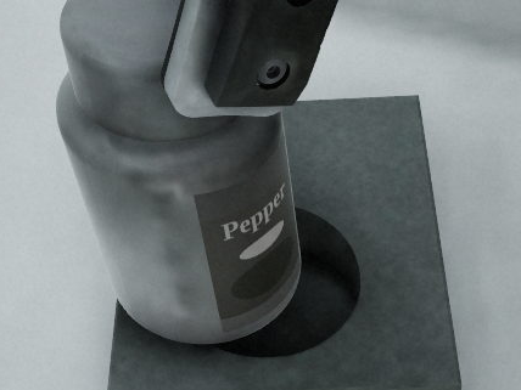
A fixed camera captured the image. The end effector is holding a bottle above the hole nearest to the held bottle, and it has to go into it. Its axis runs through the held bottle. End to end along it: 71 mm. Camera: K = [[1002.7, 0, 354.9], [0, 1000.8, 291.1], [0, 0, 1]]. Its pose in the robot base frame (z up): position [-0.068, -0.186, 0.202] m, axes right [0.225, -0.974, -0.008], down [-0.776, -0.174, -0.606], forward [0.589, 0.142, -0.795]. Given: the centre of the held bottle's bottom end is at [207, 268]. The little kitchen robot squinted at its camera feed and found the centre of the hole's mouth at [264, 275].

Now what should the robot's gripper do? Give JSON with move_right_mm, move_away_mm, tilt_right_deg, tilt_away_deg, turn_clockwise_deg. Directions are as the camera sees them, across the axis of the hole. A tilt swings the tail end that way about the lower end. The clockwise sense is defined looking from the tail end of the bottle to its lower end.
{"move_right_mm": 12.3, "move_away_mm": -3.9, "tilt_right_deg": 0, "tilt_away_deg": 1, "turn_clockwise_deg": 0}

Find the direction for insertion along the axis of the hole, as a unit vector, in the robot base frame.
[0.00, 0.00, -1.00]

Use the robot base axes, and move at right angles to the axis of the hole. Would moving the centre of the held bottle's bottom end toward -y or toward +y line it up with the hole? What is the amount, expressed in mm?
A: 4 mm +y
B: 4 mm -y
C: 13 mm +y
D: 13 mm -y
D
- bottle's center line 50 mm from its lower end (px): [174, 102]
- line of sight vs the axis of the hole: 39°
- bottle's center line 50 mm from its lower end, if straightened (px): [173, 99]
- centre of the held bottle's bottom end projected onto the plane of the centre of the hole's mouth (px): [207, 271]
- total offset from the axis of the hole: 13 mm
